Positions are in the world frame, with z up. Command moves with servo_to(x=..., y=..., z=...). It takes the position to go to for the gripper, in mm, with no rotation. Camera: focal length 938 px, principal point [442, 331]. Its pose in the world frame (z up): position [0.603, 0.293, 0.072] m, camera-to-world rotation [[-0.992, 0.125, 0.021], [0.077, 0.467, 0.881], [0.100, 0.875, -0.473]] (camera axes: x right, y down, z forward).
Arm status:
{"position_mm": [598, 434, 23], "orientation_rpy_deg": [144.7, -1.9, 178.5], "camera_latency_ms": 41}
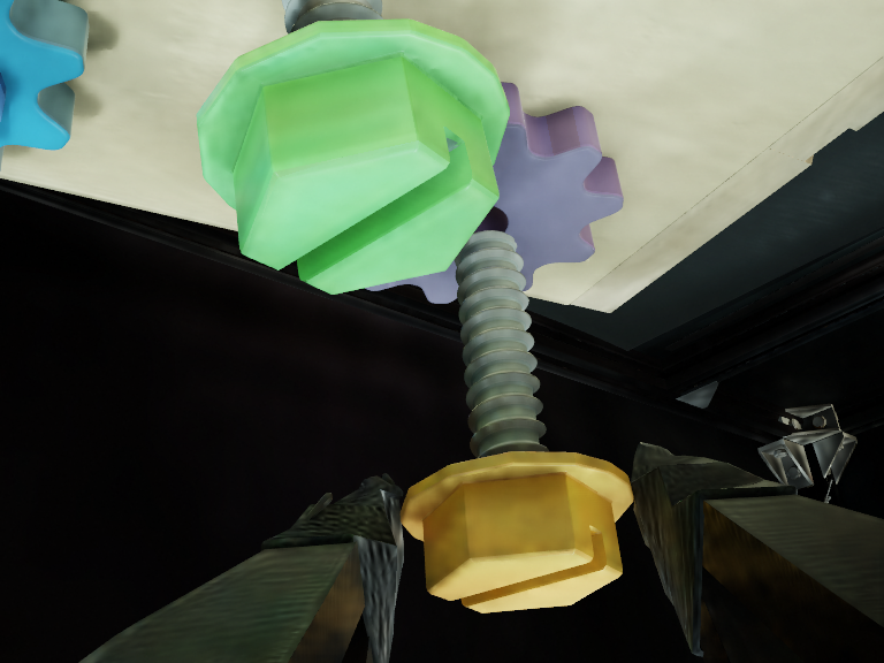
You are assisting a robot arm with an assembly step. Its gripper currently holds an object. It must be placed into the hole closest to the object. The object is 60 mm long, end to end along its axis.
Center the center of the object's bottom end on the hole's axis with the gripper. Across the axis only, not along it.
servo_to(x=600, y=434, z=23)
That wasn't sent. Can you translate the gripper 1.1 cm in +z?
servo_to(x=598, y=434, z=34)
